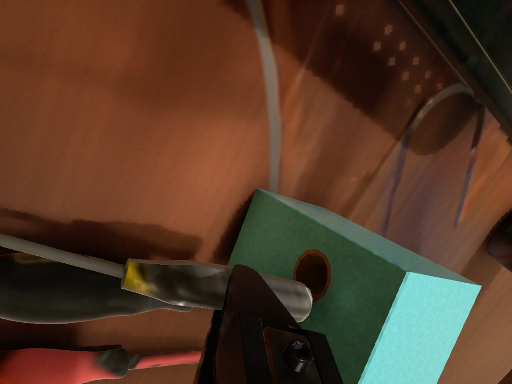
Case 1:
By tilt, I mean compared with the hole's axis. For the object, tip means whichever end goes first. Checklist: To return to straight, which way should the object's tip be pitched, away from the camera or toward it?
The tip should be pitched 12.0° away from the camera.
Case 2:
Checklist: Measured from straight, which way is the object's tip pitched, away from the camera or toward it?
The tip is pitched 12.0° toward the camera.
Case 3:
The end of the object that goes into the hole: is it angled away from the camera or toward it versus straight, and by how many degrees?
Toward the camera, 12.0°
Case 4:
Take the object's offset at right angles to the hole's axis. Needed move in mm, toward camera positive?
-6.4 mm
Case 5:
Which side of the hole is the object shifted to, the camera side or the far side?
The camera side, 6.4 mm.
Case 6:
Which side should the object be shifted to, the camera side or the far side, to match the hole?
The far side, 6.4 mm.
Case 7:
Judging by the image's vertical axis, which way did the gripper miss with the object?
Down
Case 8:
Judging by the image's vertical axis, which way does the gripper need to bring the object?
Up
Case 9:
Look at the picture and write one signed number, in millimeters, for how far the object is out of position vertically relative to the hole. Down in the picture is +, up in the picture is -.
+9.3 mm
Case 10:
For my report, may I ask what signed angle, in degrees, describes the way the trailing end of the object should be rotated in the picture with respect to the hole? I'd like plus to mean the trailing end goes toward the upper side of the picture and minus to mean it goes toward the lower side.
-4.7°
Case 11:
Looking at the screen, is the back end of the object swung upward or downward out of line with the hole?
upward
